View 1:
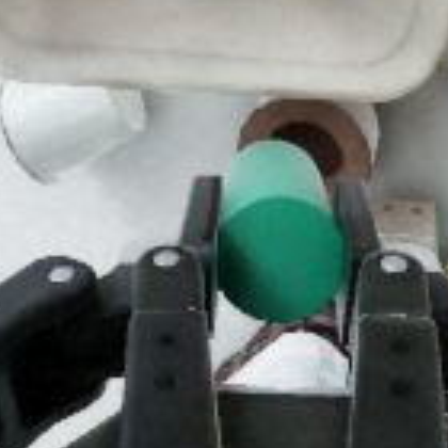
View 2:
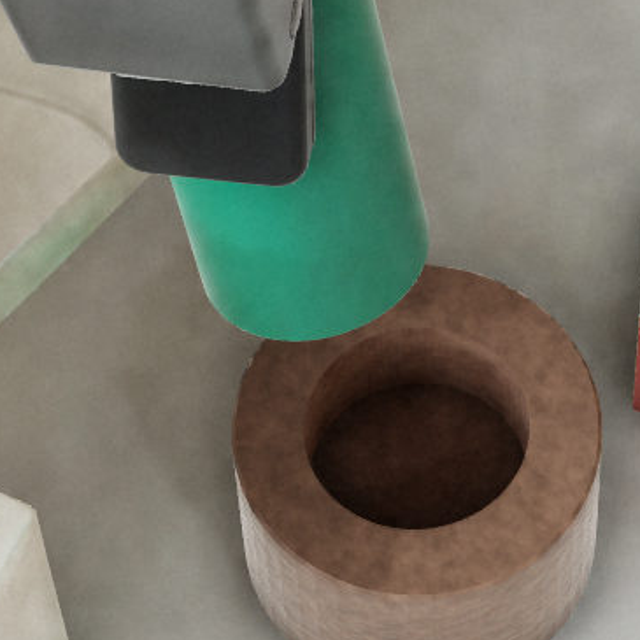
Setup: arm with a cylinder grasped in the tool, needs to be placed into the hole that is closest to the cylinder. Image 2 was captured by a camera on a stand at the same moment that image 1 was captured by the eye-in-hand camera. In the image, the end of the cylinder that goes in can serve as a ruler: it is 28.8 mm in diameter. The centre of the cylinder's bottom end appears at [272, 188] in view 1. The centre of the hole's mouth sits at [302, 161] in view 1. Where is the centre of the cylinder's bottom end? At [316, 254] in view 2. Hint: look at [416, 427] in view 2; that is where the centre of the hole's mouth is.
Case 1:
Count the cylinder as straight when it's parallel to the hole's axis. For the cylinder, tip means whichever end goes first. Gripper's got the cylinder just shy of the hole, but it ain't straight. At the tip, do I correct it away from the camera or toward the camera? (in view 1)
Toward

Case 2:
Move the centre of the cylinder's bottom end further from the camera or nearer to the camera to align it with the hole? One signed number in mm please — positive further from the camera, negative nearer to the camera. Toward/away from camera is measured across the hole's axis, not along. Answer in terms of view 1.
+10.6

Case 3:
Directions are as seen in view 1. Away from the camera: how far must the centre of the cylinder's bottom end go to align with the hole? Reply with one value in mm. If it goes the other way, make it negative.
+10.6

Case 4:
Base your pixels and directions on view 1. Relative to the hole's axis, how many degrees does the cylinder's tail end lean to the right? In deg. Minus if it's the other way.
+7.6

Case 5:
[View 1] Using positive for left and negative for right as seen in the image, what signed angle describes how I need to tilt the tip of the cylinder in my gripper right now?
-7.6°

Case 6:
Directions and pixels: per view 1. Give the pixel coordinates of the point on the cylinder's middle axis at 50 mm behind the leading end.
[276, 243]

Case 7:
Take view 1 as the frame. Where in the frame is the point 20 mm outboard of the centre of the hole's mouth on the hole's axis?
[292, 184]

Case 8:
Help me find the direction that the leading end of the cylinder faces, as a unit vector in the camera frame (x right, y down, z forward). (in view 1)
[0.11, -0.28, 0.96]

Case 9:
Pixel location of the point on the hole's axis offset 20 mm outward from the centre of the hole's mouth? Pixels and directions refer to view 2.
[414, 362]

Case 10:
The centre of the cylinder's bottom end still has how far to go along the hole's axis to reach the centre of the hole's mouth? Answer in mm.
48.8 mm

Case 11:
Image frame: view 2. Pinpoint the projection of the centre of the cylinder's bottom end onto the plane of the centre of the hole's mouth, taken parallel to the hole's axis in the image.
[328, 422]

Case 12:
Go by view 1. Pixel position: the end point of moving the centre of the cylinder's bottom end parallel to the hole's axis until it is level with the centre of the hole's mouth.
[301, 130]

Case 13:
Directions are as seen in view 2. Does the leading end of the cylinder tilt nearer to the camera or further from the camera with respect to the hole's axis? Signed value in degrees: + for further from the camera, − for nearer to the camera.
-14.7

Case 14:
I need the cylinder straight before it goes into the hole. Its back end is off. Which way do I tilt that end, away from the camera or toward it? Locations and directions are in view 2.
Toward the camera.
